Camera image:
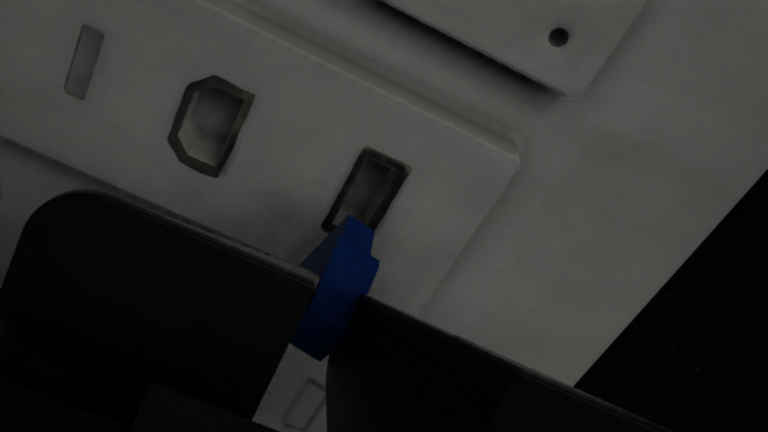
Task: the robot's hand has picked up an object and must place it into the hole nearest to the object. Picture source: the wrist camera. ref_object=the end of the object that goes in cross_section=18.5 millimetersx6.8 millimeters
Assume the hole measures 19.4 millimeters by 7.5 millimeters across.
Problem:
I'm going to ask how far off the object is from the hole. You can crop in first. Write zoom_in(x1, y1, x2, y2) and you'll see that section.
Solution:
zoom_in(230, 90, 510, 370)
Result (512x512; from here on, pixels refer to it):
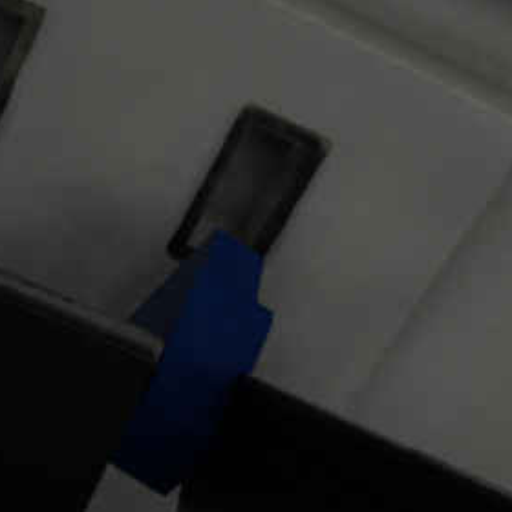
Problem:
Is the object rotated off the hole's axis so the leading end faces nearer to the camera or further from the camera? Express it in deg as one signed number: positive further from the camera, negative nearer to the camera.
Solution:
-4
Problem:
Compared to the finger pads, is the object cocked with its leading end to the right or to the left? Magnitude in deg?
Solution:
0 degrees
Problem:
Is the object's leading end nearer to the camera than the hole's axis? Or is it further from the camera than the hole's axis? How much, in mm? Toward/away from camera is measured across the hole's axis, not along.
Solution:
Further, 7 mm
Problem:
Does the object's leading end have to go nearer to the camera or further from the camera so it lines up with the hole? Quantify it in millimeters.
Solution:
Nearer, 7 mm
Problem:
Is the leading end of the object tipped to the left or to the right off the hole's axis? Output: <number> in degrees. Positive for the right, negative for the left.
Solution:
+1
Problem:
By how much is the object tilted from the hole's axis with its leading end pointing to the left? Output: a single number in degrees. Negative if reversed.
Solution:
-1
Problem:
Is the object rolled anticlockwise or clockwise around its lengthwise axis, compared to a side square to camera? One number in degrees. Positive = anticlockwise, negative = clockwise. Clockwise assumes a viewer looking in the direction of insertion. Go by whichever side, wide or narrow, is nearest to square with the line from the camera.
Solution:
-25
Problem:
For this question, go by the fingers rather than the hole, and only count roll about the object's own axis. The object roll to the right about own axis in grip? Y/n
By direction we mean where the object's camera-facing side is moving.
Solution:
Yes
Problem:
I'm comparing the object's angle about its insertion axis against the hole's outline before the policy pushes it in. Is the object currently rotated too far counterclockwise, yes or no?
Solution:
No.
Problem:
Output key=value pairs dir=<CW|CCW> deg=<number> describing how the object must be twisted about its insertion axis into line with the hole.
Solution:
dir=CCW deg=11
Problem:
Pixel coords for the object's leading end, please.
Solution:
(193, 291)
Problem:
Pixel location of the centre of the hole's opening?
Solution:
(245, 200)
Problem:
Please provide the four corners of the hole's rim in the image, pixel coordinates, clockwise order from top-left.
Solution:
(253, 123), (310, 151), (238, 271), (183, 246)
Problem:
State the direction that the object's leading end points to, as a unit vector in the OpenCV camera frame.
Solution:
[0.10, -0.58, 0.81]
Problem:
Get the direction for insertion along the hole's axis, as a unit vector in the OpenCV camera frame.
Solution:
[0.07, -0.53, 0.85]
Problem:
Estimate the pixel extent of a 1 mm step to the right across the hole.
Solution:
8.3
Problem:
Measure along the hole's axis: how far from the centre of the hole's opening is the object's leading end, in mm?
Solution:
11 mm
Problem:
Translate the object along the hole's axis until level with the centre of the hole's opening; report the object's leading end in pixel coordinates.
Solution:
(204, 239)
